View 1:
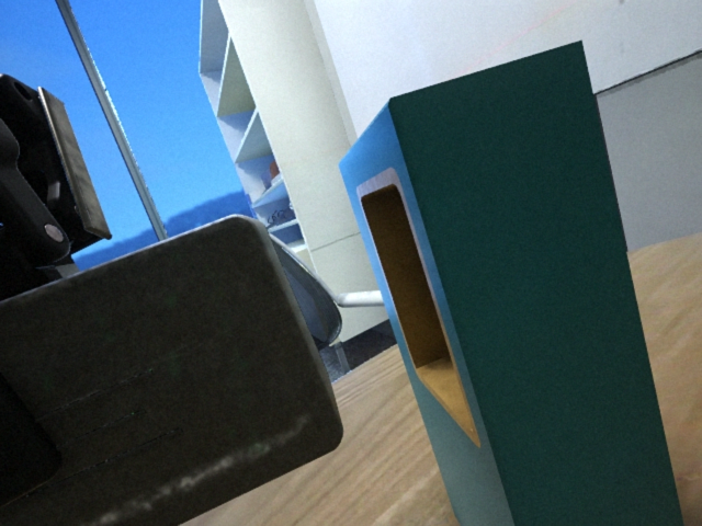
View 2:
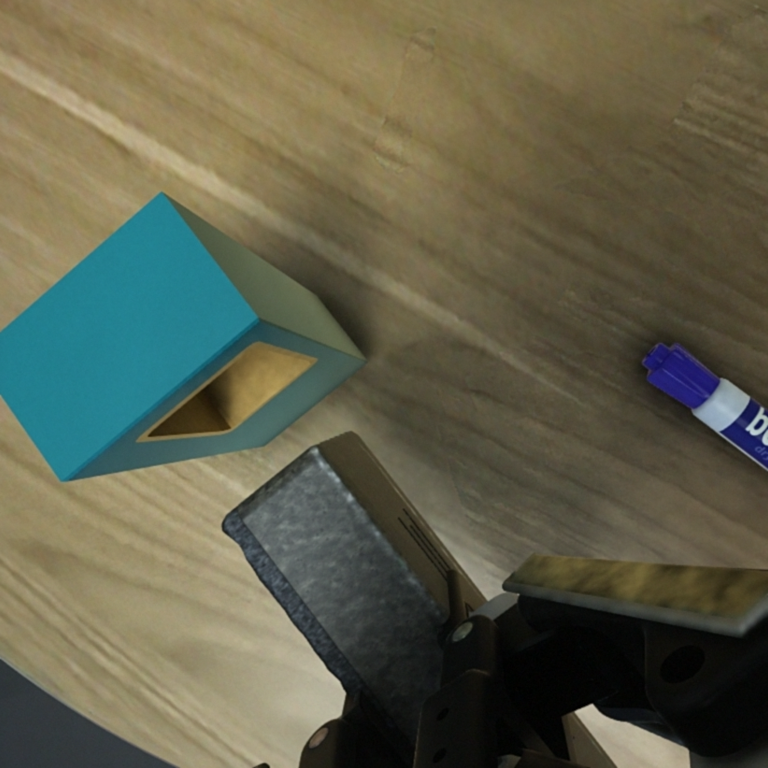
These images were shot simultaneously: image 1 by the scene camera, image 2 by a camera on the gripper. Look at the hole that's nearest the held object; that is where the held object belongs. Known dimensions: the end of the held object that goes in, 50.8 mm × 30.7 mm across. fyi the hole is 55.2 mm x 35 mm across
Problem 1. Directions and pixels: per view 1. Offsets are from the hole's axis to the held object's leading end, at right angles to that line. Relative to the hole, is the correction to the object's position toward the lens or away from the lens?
Away from the lens
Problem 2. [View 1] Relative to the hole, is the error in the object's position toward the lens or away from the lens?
Toward the lens
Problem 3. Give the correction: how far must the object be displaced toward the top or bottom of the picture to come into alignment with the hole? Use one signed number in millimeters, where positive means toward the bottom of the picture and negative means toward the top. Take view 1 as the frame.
+5.6 mm
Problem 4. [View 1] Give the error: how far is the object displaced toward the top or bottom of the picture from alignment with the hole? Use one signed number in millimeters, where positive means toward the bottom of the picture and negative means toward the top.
-5.6 mm
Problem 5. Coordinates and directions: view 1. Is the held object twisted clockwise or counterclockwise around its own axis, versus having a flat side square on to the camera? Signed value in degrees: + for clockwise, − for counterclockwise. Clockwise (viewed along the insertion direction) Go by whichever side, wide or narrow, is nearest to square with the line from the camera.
13
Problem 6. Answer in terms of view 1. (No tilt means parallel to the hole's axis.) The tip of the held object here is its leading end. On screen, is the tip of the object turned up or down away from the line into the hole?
up
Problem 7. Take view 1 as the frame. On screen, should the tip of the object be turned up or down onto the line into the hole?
down
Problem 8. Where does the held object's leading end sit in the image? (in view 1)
(300, 315)
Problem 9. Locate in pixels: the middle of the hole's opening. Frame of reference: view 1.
(408, 299)
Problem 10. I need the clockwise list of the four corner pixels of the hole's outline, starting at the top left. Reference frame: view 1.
(359, 197), (396, 181), (475, 436), (415, 369)
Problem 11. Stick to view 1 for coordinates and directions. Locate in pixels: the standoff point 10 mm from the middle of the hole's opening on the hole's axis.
(371, 313)
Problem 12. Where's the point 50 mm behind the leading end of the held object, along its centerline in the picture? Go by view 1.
(80, 408)
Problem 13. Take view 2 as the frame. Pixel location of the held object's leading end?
(292, 468)
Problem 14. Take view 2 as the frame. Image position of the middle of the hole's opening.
(239, 395)
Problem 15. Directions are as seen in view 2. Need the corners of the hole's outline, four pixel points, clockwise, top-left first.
(142, 438), (253, 346), (313, 362), (229, 430)
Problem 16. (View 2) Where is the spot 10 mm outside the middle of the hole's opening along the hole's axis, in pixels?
(261, 423)
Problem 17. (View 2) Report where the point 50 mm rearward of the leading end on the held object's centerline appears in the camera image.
(410, 621)
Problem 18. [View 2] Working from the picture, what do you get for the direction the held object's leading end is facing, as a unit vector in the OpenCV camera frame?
[-0.62, -0.78, 0.08]
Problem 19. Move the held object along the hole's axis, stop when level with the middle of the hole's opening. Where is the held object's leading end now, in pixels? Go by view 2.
(235, 391)
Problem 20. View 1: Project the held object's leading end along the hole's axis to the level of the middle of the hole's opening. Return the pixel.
(402, 276)
